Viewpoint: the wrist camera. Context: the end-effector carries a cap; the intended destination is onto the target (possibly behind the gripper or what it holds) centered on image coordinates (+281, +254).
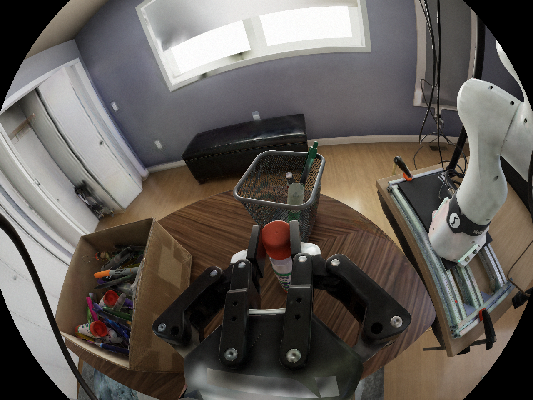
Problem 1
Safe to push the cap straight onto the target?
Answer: Not yet. Move the cap 1.8 mm left. Then slide it straight on.
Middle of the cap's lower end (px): [280, 246]
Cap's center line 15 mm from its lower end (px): [277, 237]
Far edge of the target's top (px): [277, 244]
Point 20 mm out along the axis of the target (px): [277, 244]
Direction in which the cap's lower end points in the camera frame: [0.21, 0.68, 0.70]
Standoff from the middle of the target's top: 15.3 mm
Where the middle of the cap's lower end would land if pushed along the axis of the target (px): [283, 254]
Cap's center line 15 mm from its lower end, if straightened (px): [277, 237]
